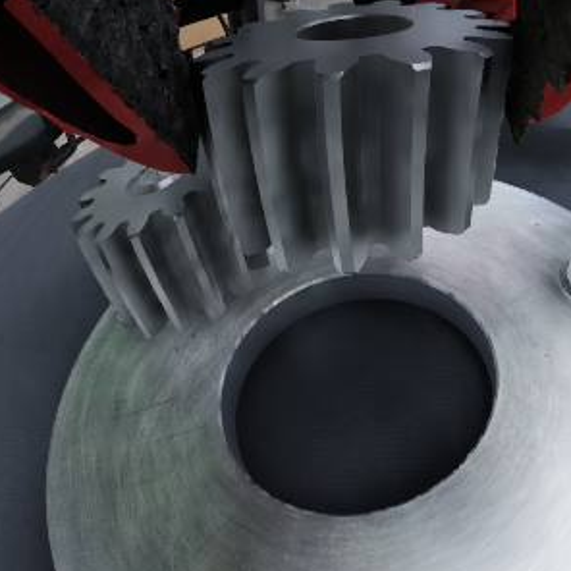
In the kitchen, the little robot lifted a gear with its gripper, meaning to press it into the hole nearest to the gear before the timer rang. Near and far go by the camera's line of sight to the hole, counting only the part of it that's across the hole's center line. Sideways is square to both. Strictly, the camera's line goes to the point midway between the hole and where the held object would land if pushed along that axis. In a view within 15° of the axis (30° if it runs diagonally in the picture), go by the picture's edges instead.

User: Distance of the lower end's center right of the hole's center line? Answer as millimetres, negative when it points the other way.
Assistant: +6.0
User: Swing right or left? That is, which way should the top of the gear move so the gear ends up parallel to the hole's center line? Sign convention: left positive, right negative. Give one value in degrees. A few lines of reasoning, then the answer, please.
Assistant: Lower end at (356, 185)
20 mm back along its center line: (352, 62)
If it were straight, that would be at (350, 62)
The difference has a component of 2.2 px right
At about 7.49 px/mm, that's 2.2 / 7.49 = 0.3 mm
Its top leans asin(0.3 / 20) = 1° that way, so its lower end points left
Answer: +1
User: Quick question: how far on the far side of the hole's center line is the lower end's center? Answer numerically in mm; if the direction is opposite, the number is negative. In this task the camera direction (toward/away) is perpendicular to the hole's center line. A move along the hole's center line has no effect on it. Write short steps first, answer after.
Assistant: Lower end at (356, 185), hole at (352, 372)
Gap along the axis ≈ 26.9 mm
Pushed straight in, it lands at (370, 305)
Its miss has a component of 60.8 px farther from the camera
Scale that way ≈ 4.13 px/mm
Offset = 60.8 / 4.13 = 14.7 mm
Answer: +14.7
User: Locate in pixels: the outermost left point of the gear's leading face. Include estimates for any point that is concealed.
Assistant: (225, 213)
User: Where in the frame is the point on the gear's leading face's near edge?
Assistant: (373, 272)
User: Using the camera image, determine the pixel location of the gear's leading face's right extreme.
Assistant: (485, 169)
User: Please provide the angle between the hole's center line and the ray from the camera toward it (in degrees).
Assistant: 37
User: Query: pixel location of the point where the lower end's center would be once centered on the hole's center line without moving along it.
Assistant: (323, 250)
